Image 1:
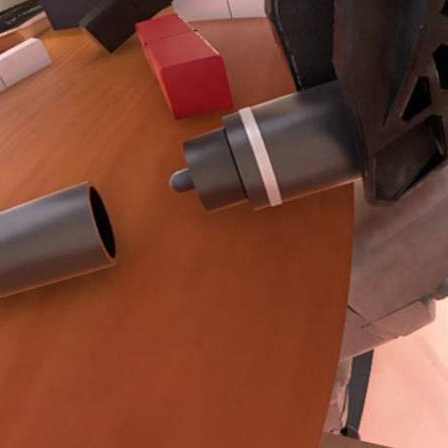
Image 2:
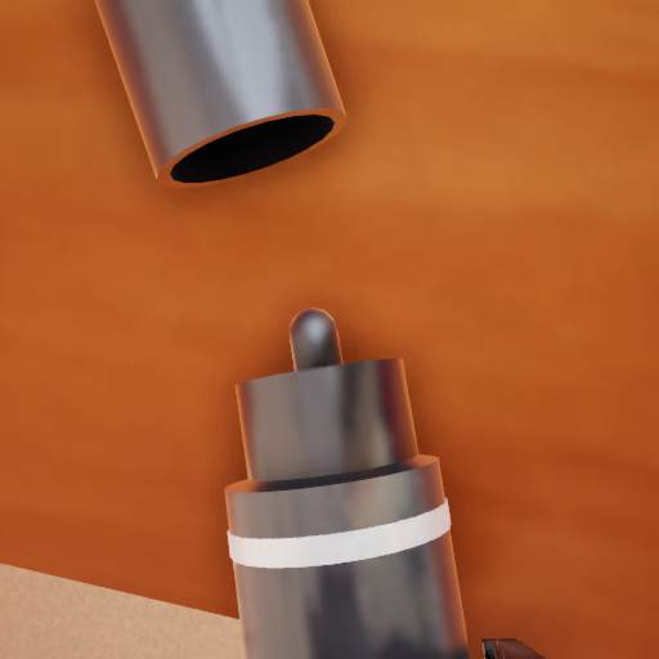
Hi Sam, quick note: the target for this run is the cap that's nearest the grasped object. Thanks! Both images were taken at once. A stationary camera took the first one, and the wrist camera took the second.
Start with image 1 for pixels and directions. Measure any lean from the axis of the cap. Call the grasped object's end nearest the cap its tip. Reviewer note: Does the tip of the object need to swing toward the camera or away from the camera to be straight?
The tip needs to swing 14° toward the camera.

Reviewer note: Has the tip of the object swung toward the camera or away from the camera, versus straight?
The tip has swung 14° away from the camera.

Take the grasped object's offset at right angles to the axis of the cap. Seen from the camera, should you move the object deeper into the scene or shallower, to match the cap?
Deeper

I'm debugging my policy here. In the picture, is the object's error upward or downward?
Upward
